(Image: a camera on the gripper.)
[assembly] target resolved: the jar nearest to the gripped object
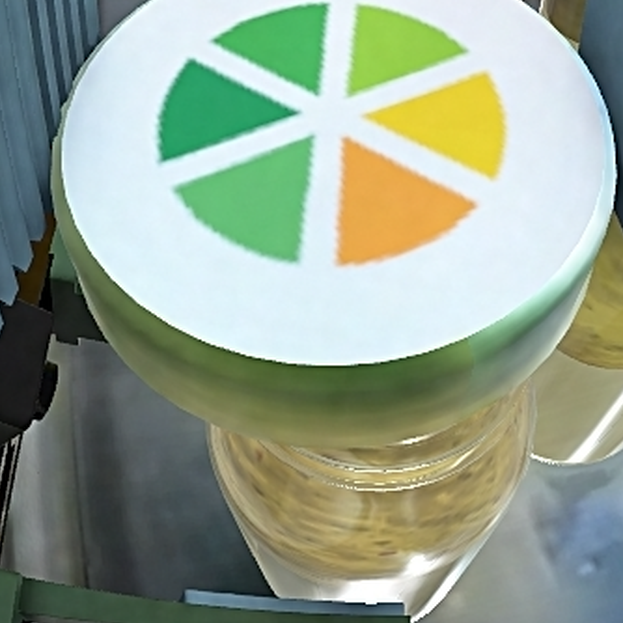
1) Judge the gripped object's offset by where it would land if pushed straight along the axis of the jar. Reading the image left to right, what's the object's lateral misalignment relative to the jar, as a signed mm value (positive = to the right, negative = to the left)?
-5.9 mm
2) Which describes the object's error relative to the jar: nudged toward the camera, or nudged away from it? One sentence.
It's nudged toward the camera.
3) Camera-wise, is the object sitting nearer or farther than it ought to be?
nearer
